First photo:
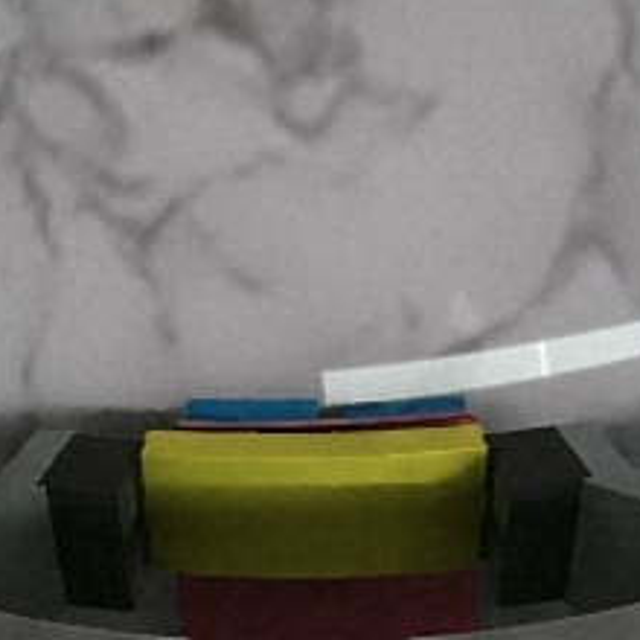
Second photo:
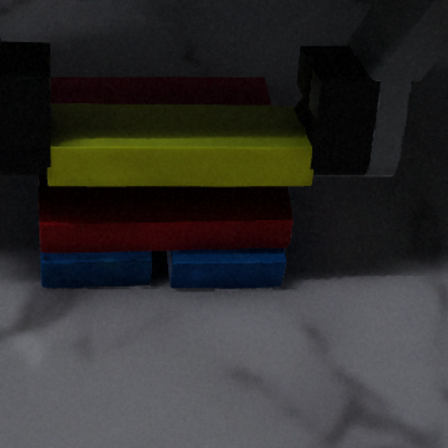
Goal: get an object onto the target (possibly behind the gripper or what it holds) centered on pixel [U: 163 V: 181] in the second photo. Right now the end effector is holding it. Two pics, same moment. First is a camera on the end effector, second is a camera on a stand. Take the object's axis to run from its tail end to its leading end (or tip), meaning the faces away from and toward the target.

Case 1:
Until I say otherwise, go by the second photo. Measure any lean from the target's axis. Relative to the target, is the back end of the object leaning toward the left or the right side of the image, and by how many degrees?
Toward the left side, 2 degrees

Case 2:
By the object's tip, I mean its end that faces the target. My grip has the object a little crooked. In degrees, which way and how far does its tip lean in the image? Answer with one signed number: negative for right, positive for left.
-2°

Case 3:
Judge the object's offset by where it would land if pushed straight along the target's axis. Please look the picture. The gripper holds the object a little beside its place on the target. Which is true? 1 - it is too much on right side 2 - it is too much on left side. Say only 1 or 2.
1

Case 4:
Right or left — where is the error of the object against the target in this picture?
Right

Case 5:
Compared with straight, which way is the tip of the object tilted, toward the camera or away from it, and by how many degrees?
Toward the camera, 19°

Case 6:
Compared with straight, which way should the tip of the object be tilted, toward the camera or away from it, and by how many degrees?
Away from the camera, 19°

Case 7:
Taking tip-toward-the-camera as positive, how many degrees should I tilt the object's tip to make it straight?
-19 degrees
